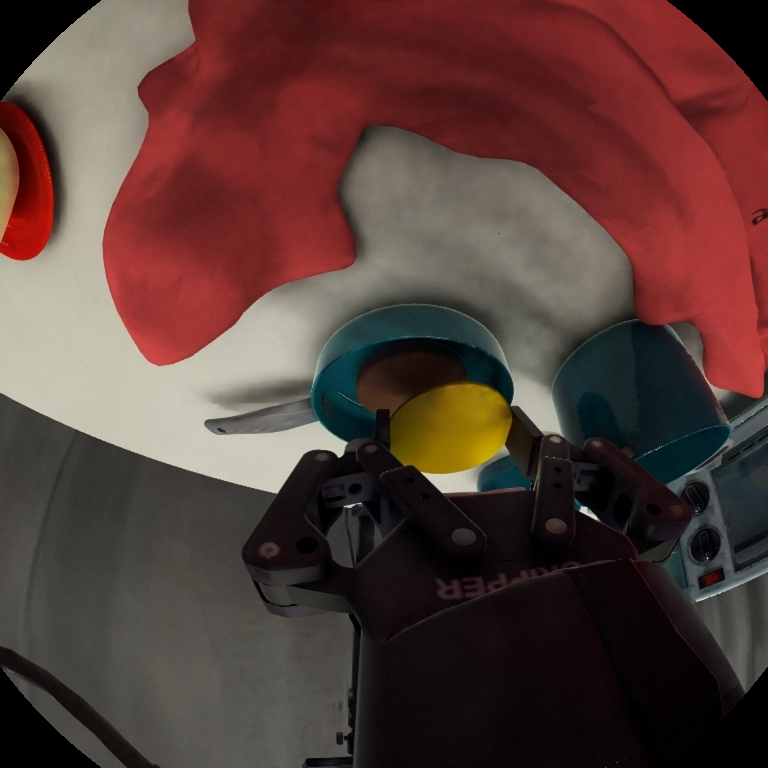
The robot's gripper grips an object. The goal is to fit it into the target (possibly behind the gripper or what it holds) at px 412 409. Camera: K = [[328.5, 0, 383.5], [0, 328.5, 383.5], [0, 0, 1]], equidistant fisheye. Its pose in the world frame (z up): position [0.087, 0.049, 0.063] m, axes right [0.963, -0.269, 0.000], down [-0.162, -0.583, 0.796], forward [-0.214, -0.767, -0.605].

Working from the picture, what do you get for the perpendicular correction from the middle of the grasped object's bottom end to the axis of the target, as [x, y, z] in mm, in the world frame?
[-19.0, -1.9, 0.0]
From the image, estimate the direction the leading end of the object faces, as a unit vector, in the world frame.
[-0.07, -0.25, -0.97]
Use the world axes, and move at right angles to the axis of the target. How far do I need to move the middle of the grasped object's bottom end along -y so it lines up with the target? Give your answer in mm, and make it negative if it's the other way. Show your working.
Move right ≈ -18.7 mm, along [0.99, -0.11, 0.00]
Move to the far side ≈ 3.9 mm, along [-0.11, -0.99, 0.00]
y: -18.7 × -0.11 + 3.9 × -0.99 = -1.8 mm
=> 1.8
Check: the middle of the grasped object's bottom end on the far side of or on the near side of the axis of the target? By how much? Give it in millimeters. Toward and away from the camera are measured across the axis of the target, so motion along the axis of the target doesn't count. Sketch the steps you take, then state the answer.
Leading end at [450, 431], target at [412, 409]
Gap along the axis ≈ 18.4 mm
Pushed straight in, it lands at [446, 402]
Its miss has a component of 3.9 px to the near side
Scale that way ≈ 1.0 px/mm
Offset = 3.9 / 1.0 = 3.9 mm
=> Near side, 3.9 mm
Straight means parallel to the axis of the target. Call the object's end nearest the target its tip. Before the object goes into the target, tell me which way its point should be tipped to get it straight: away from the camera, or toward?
Toward
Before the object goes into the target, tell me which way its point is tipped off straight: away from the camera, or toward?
Away
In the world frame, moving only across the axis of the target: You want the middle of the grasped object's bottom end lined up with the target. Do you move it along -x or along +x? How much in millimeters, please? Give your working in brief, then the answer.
Move right ≈ -18.7 mm, along [0.99, -0.11, 0.00]
Move to the far side ≈ 3.9 mm, along [-0.11, -0.99, 0.00]
x: -18.7 × 0.99 + 3.9 × -0.11 = -18.9 mm
=> -x, 18.9 mm
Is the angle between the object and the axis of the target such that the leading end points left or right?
Left
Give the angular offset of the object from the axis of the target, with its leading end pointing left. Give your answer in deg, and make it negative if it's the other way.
2
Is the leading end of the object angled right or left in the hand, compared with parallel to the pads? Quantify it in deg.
Unclear from this view: somewhere between 7 deg left and 39 deg right. A closer look or another angle would help.
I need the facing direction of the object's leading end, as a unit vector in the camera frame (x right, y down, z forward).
[0.00, -0.61, 0.79]
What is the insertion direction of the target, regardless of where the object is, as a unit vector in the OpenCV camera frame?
[0.00, -0.80, 0.60]
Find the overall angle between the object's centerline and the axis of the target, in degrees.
15 deg
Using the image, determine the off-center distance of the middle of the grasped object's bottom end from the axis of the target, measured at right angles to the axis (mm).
19.1 mm
